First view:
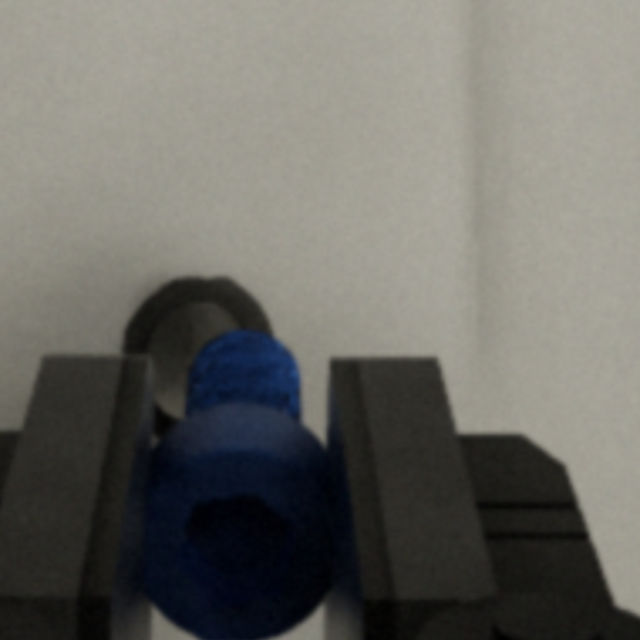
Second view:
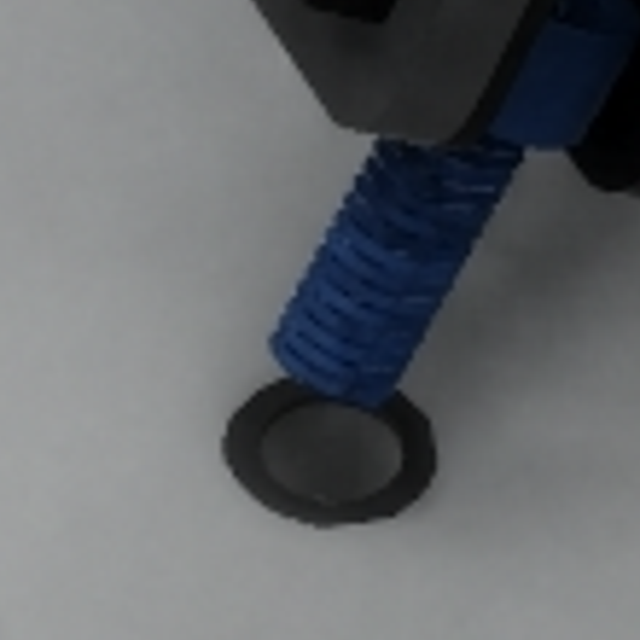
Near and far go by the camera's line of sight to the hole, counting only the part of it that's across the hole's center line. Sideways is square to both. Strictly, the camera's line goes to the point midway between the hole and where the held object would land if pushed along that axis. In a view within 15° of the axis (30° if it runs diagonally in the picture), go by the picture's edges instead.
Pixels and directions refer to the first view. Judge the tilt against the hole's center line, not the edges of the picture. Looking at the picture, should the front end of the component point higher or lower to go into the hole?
lower
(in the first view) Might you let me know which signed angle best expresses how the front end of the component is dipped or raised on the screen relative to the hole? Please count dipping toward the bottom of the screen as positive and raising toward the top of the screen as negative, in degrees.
-19°
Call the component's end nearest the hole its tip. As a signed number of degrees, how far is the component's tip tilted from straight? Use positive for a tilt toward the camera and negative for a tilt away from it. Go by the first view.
-22°
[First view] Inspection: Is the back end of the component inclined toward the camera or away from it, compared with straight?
The back end is inclined 22° toward the camera.
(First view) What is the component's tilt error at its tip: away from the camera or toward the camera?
The tip is off by 22° away from the camera.
